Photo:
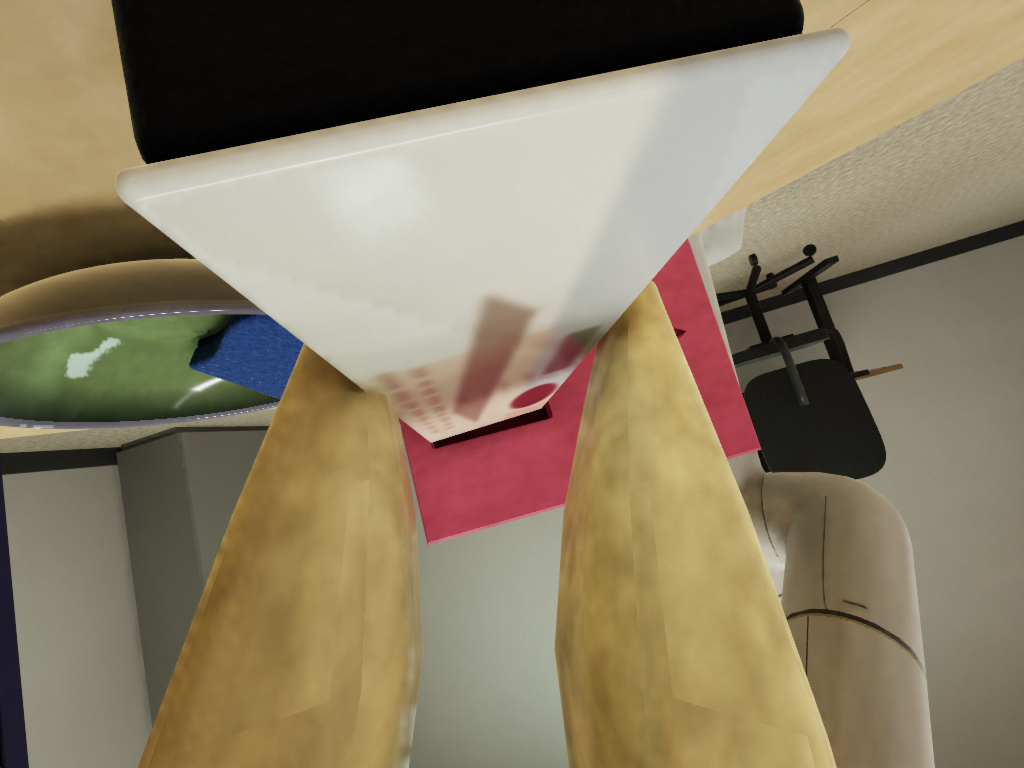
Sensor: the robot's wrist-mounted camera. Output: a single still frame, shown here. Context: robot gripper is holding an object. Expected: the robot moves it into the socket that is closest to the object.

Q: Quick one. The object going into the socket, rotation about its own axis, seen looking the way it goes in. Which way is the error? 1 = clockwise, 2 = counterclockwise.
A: 2
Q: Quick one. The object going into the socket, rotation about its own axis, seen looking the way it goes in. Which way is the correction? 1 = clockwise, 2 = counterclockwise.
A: 1
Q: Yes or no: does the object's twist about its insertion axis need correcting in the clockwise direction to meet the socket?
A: Yes
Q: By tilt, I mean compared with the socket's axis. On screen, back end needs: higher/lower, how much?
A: Lower, 3°
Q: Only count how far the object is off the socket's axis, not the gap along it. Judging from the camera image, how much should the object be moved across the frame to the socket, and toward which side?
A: 3.0 mm toward the right
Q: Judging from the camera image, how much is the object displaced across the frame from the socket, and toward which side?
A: 3.0 mm toward the left
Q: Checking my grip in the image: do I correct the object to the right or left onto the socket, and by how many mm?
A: Right, 3.0 mm
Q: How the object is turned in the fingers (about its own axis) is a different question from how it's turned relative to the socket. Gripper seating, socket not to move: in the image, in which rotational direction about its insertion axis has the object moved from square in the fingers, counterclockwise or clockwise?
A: Counterclockwise
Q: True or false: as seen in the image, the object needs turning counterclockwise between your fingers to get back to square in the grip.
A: False
